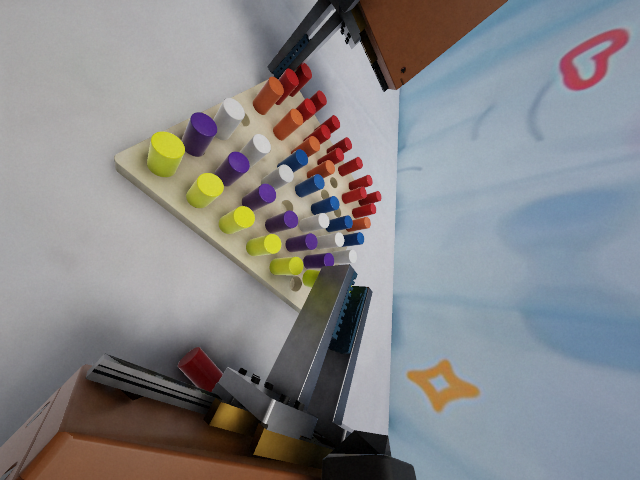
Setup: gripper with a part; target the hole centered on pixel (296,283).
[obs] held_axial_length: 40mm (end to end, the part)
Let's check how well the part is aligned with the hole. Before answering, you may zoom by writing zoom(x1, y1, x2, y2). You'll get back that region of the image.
zoom(250, 230, 350, 330)
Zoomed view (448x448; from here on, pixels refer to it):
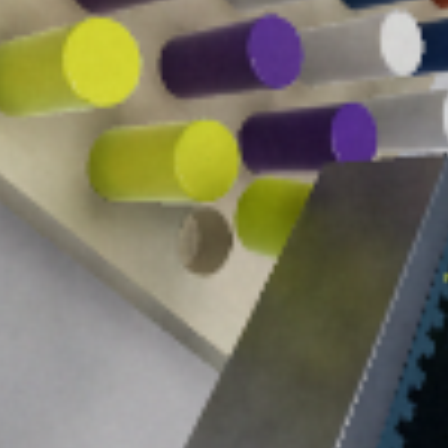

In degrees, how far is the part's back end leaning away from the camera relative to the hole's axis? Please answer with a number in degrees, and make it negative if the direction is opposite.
-4

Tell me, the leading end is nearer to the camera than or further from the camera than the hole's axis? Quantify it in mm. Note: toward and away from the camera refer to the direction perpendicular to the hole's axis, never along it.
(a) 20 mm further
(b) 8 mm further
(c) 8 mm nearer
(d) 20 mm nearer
c

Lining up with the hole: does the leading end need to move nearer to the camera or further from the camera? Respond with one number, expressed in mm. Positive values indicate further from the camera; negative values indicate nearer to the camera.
8
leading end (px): (265, 215)
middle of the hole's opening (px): (206, 241)
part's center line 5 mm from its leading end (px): (281, 219)
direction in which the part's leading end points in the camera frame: [-0.64, 0.02, 0.77]
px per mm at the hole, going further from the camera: 3.8
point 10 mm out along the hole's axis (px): (236, 243)
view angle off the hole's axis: 37°
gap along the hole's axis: 27 mm
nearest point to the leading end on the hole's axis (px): (294, 246)
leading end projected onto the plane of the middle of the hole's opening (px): (177, 213)
